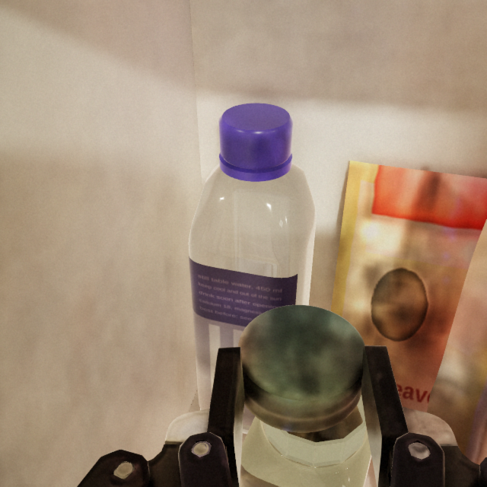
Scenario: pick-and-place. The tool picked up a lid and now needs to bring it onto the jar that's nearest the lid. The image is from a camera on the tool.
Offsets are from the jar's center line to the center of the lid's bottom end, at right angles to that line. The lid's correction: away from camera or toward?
Toward the camera.
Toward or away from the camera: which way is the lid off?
Away from the camera
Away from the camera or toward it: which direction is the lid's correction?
Toward the camera.
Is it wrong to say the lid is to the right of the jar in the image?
Yes
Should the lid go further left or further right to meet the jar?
right
